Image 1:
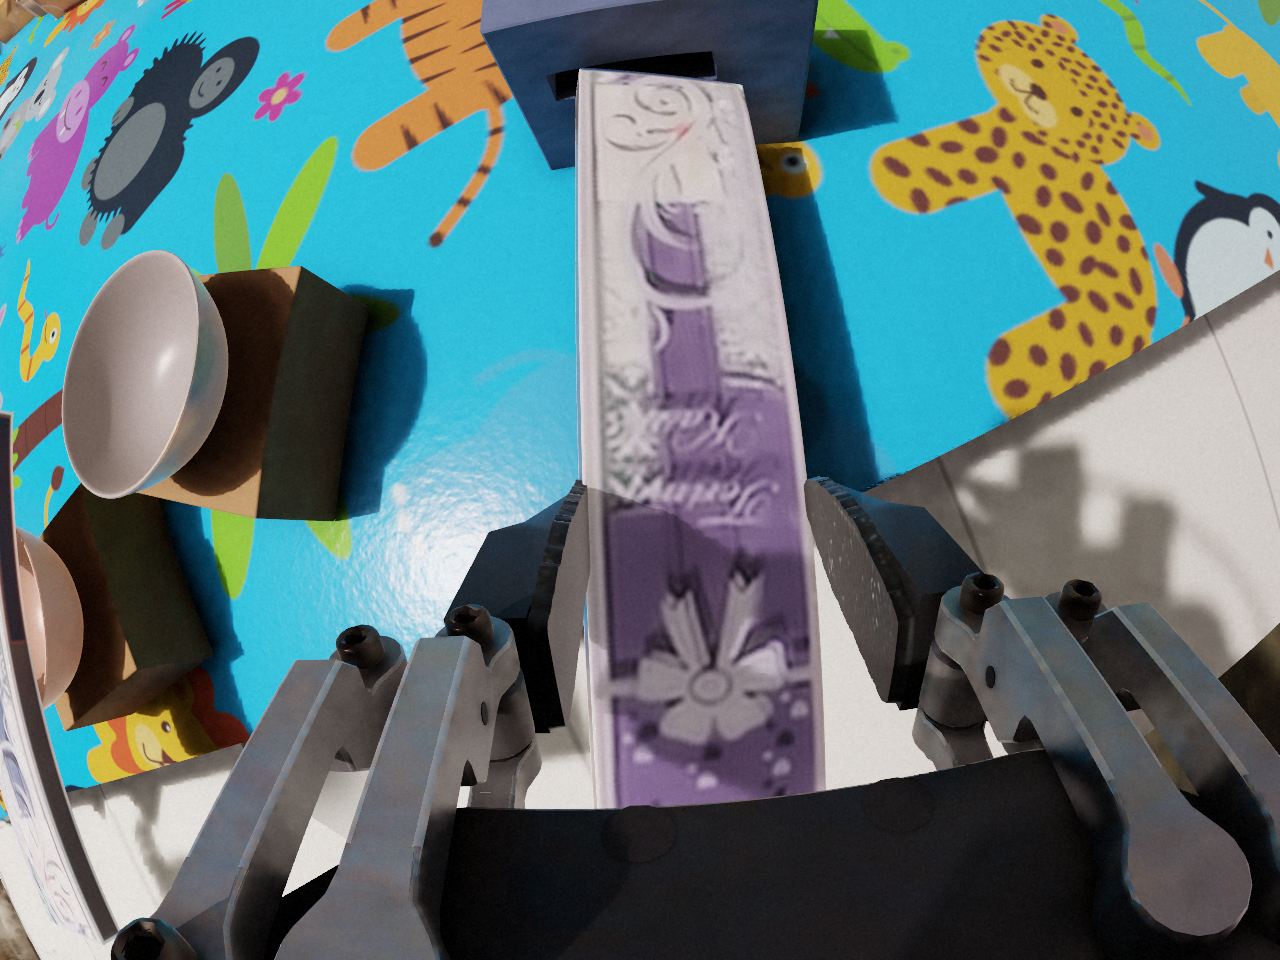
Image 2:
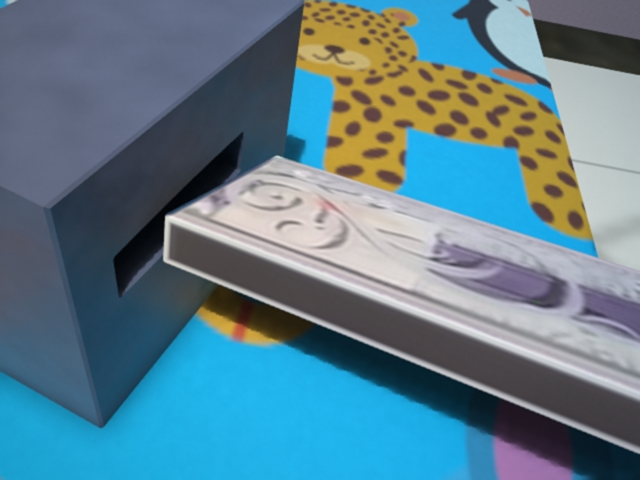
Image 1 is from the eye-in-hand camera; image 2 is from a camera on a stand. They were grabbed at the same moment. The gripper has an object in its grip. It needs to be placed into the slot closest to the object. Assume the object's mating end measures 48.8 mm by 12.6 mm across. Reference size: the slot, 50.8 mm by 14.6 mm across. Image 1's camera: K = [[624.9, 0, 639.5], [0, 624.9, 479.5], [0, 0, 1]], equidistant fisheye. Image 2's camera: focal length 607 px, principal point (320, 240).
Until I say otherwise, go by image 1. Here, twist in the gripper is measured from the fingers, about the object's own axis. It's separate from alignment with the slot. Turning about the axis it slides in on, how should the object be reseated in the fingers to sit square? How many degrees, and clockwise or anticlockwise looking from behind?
13 degrees anticlockwise
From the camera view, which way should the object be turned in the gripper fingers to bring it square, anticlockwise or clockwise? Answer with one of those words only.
anticlockwise
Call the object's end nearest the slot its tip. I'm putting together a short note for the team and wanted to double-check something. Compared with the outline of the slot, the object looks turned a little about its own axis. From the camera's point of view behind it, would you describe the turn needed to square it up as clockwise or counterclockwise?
Counterclockwise
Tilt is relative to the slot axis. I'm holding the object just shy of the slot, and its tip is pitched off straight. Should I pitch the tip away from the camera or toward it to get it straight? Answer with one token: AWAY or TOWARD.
TOWARD
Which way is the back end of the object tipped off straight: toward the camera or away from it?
The back end is tipped toward the camera.
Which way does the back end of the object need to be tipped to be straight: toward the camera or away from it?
The back end needs to be tipped away from the camera.
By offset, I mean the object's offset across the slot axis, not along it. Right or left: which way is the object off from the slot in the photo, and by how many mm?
Right, 7.5 mm
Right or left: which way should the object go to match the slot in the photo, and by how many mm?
Left, 7.5 mm
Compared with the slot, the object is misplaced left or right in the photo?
Right
